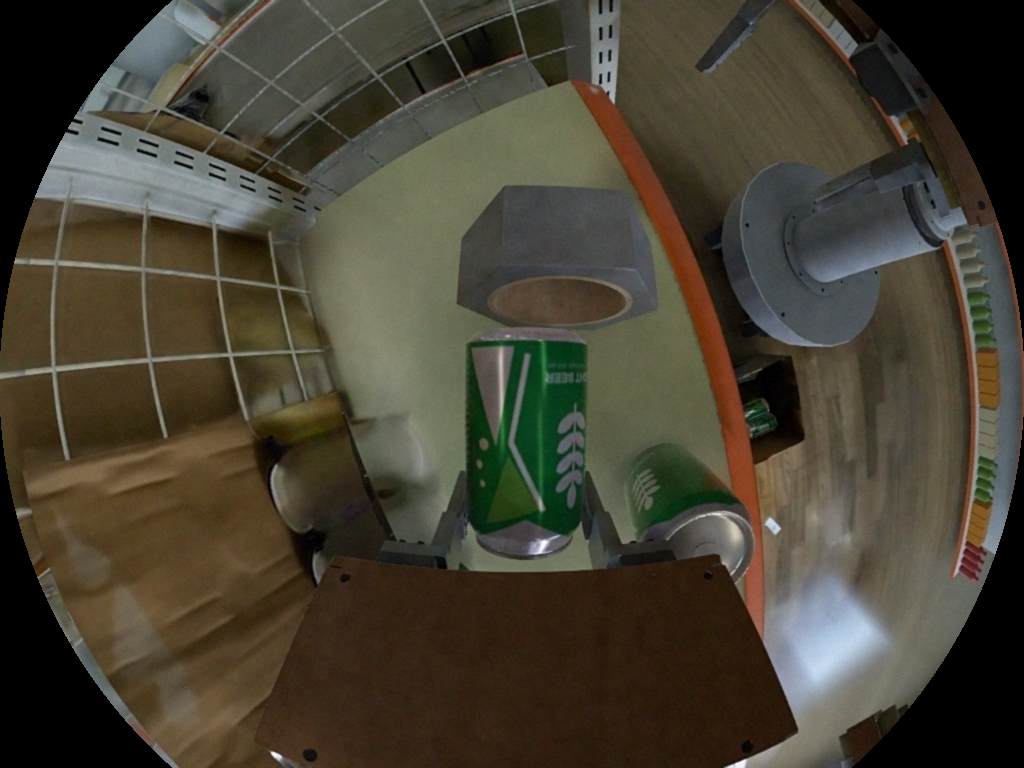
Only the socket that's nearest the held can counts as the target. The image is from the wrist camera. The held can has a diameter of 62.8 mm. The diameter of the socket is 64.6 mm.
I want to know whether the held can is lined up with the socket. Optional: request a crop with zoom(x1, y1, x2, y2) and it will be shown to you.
zoom(340, 210, 750, 620)
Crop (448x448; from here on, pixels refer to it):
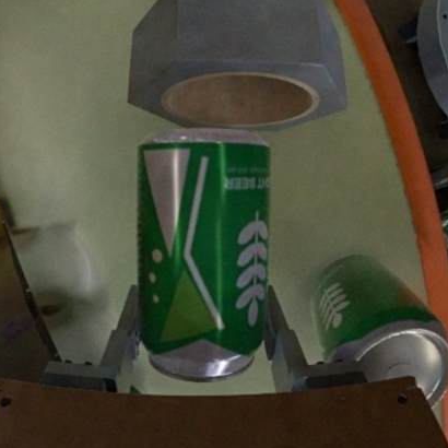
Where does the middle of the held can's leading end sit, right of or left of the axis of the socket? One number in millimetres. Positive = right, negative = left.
-16.6
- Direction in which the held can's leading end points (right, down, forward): [0.01, -1.00, -0.05]
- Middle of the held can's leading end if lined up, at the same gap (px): [240, 128]
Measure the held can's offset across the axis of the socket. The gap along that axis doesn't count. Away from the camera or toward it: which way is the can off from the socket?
away
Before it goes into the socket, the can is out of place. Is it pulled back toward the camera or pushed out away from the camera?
Pushed out
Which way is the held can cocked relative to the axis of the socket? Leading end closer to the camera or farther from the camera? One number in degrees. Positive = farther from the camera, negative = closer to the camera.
-10
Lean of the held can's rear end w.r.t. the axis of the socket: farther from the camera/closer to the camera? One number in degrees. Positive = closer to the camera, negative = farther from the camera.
-10
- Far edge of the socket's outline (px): [237, 124]
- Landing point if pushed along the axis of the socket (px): [204, 111]
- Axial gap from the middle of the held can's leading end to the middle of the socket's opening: 11.1 mm
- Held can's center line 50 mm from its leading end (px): [203, 240]
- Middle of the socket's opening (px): [240, 104]
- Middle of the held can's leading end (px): [203, 133]
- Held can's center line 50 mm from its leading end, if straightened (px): [201, 242]
